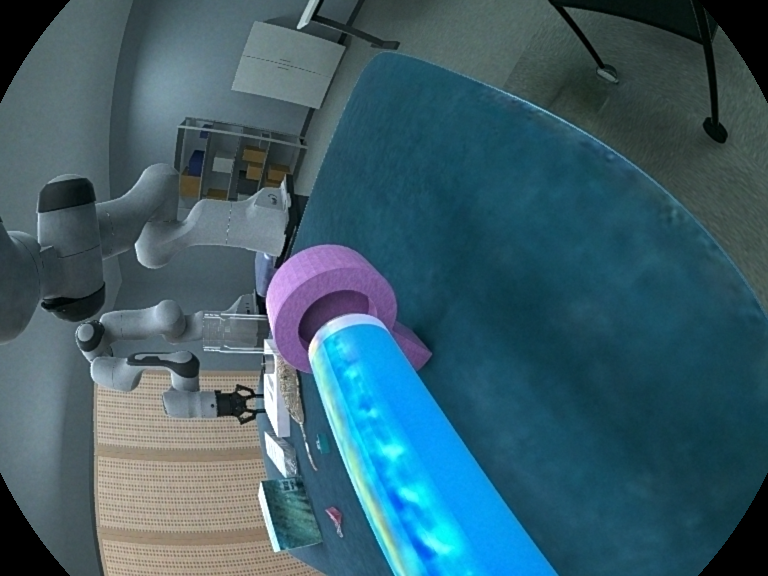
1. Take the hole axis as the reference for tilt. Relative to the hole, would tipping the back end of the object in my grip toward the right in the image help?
Yes
